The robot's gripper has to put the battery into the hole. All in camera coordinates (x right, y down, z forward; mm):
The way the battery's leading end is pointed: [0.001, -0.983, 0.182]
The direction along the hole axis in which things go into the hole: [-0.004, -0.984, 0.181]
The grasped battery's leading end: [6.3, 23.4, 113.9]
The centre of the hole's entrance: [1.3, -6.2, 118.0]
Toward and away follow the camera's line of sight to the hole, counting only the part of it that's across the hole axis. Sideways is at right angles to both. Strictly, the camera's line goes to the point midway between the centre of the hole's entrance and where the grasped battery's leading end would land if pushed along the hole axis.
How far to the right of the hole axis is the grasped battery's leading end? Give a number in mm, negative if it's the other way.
+4.8

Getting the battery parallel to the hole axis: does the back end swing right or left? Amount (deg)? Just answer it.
0 deg

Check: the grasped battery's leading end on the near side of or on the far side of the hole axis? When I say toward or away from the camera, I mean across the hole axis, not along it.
Far side
